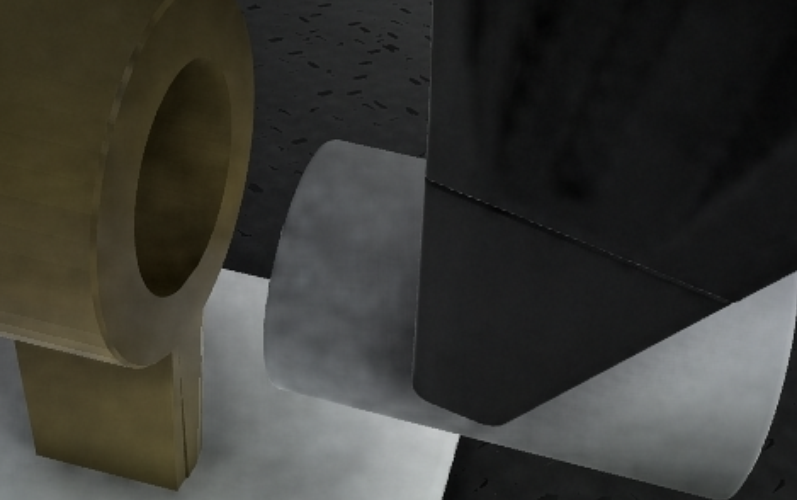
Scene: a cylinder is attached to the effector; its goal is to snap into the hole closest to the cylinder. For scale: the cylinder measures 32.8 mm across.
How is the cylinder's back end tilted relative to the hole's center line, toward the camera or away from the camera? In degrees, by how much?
1 degree toward
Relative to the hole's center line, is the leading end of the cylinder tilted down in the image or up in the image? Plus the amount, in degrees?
0 degrees
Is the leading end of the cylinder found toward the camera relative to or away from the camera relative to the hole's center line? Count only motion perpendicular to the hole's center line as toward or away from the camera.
toward
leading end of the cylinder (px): (302, 263)
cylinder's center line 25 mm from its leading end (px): (489, 308)
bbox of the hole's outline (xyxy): [134, 57, 231, 297]
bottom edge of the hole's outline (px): (162, 297)
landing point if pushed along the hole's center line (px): (152, 228)
